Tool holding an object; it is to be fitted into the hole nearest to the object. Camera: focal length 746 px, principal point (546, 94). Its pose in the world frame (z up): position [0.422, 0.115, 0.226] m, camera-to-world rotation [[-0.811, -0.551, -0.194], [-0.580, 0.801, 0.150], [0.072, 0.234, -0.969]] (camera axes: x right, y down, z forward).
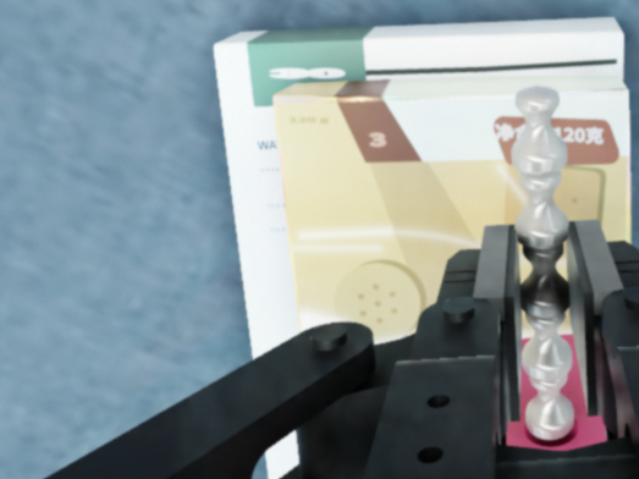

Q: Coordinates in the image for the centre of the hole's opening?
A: (551, 427)
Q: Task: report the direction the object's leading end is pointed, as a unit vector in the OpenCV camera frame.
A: [0.03, 0.94, 0.34]
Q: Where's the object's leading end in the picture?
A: (550, 423)
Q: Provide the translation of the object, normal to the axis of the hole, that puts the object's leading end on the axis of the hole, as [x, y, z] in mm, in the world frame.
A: [-0.2, -0.1, 0.3]
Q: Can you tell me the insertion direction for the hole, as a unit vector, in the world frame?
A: [-0.61, 0.79, 0.00]
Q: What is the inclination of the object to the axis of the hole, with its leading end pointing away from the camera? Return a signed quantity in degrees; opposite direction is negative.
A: 6
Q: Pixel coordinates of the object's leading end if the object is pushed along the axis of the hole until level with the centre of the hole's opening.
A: (550, 427)
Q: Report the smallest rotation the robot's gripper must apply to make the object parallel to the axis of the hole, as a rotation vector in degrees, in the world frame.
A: [5, 4, 0]
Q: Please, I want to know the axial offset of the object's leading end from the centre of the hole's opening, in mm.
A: 1 mm
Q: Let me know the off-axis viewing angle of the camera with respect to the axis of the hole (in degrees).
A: 52 deg
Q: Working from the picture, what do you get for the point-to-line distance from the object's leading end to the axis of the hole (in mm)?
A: 0 mm
